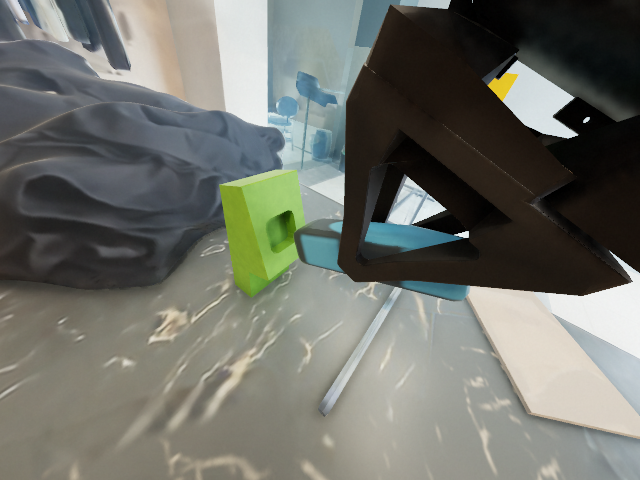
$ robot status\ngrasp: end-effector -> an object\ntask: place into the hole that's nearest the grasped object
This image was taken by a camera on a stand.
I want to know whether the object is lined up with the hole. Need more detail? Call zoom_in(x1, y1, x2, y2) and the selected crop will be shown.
zoom_in(220, 170, 400, 350)
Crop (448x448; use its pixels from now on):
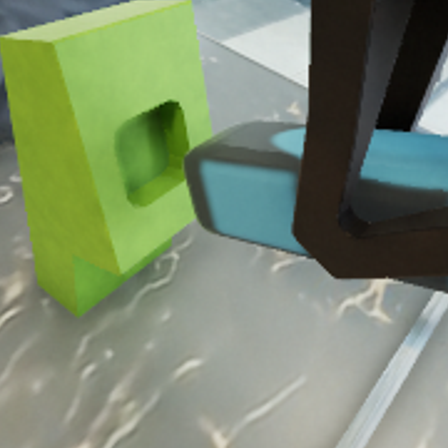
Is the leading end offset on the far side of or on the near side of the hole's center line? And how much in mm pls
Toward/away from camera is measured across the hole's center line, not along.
far side, 5 mm
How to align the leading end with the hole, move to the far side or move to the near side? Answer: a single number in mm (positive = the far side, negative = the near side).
-5
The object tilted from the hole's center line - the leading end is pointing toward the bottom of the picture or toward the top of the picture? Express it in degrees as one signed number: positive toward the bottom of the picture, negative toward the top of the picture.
4
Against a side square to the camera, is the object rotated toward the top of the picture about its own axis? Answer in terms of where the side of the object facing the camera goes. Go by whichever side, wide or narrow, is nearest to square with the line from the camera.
no
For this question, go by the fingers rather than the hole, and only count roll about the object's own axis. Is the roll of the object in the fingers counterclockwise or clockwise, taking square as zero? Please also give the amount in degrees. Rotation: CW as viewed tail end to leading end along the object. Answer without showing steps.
0 degrees
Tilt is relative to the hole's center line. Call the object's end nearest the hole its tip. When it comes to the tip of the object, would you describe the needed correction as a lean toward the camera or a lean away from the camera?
Toward
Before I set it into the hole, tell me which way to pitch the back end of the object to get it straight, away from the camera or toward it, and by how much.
Away from the camera by 4°
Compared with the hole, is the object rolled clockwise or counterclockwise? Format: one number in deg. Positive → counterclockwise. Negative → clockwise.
0
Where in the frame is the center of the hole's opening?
(156, 153)
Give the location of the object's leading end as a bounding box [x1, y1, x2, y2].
[174, 122, 245, 228]
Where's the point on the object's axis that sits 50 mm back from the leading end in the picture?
(385, 201)
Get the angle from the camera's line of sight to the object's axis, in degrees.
48 degrees
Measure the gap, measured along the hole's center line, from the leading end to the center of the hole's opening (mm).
18 mm
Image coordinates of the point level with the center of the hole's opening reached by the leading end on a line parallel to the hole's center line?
(167, 161)
